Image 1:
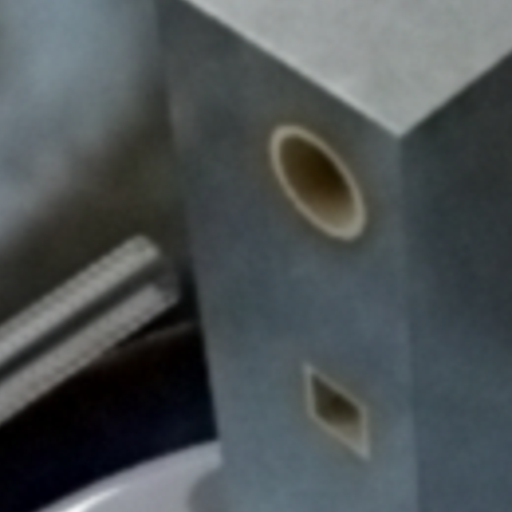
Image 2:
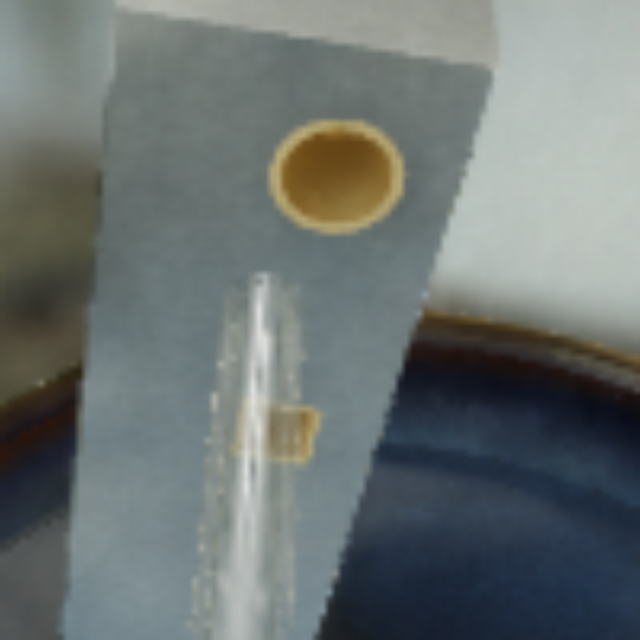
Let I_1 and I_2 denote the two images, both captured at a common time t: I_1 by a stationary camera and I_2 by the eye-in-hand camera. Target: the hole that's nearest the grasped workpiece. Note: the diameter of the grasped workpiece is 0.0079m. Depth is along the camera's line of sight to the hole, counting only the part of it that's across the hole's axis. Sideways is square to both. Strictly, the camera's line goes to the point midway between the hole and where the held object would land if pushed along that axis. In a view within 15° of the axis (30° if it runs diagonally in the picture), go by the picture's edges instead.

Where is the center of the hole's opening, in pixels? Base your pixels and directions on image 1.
(316, 182)
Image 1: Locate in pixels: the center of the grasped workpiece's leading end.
(156, 268)
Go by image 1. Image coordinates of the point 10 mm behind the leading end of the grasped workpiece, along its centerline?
(82, 318)
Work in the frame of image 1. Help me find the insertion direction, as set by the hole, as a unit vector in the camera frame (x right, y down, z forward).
[0.72, -0.48, 0.50]
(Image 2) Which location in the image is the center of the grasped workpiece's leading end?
(264, 304)
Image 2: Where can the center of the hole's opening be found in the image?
(336, 178)
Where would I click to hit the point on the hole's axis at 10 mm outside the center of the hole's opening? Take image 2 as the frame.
(335, 235)
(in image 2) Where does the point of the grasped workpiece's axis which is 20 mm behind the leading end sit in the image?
(254, 436)
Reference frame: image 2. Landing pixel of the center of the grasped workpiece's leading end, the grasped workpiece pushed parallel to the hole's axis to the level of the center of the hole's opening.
(271, 197)
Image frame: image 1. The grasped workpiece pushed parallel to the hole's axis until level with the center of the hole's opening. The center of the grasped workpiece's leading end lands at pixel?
(278, 177)
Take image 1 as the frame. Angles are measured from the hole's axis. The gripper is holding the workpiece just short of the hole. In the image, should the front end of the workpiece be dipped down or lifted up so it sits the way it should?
up
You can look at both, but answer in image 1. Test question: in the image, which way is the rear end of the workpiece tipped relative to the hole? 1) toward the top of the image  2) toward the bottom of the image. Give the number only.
1
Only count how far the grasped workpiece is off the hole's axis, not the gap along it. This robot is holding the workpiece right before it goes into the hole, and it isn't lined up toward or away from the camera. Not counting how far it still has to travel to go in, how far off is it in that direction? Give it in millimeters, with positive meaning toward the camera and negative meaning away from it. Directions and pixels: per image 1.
-6.7 mm
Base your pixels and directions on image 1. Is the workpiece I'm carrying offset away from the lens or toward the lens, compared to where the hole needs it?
It's offset away from the lens.
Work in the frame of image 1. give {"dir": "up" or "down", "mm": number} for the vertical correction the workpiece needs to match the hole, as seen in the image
{"dir": "down", "mm": 2.9}
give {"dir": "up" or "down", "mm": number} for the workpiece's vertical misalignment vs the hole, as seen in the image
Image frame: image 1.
{"dir": "up", "mm": 2.9}
